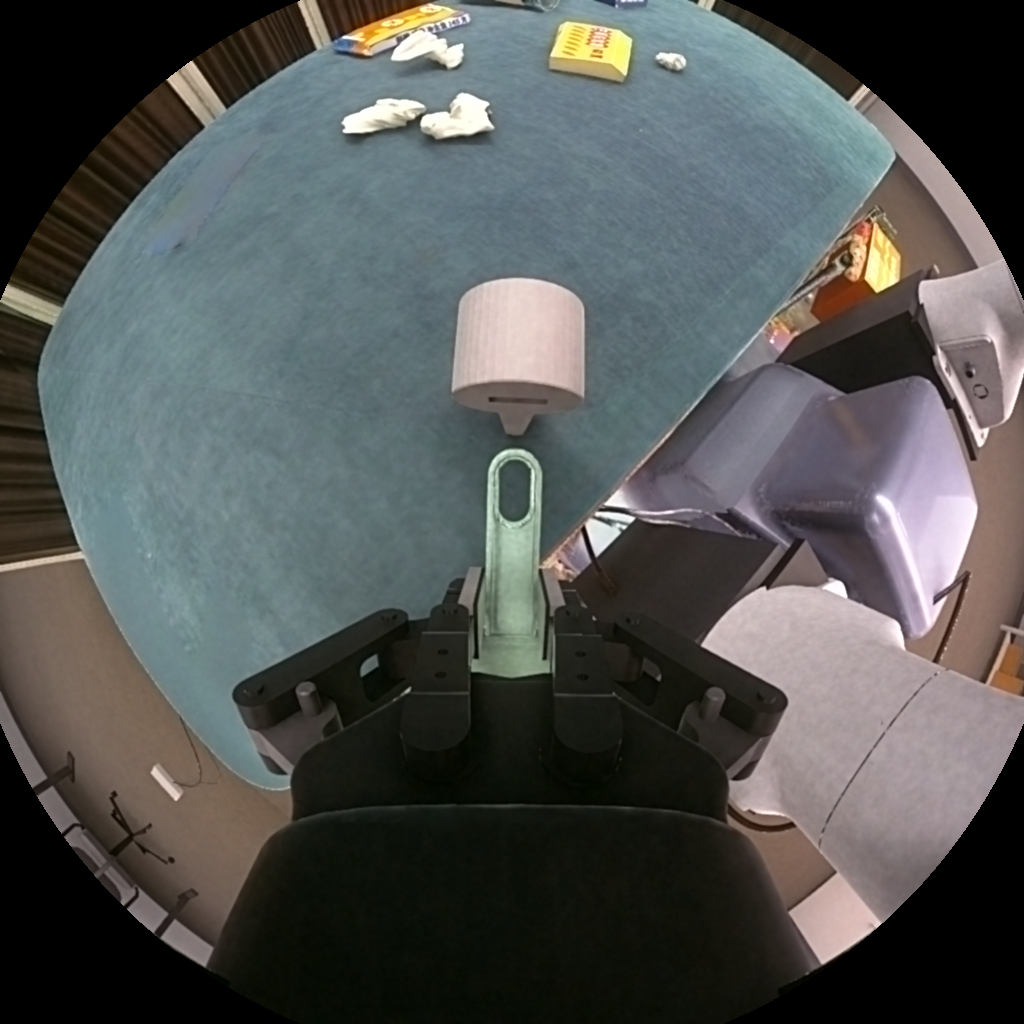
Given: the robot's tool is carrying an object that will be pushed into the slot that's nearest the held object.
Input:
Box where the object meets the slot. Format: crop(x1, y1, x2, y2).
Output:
crop(330, 310, 670, 650)
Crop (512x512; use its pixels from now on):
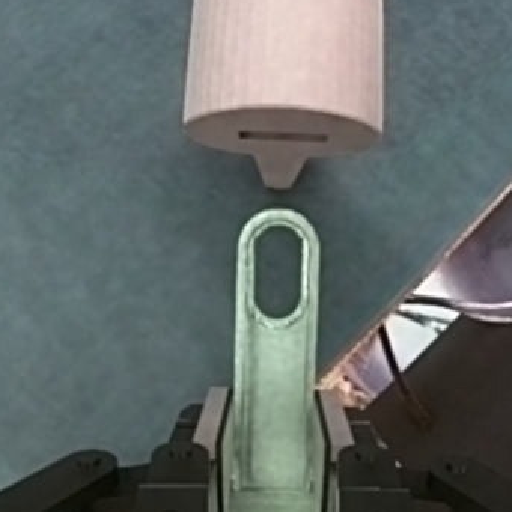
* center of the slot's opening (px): [282, 136]
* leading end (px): [279, 208]
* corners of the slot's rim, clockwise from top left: [236, 130], [329, 134], [326, 142], [238, 138]
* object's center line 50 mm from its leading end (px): [273, 395]
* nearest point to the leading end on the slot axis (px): [279, 205]
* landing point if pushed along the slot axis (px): [282, 142]
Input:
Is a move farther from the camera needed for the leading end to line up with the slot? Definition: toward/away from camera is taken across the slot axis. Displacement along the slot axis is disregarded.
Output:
no
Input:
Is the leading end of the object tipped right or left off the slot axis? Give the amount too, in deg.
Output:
left, 1°
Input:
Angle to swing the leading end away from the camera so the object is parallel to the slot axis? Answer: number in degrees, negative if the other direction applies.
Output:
10
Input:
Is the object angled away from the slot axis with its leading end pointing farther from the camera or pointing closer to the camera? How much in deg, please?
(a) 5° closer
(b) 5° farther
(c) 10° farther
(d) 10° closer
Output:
d
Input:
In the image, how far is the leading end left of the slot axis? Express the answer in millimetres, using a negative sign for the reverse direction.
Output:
0
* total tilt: 10°
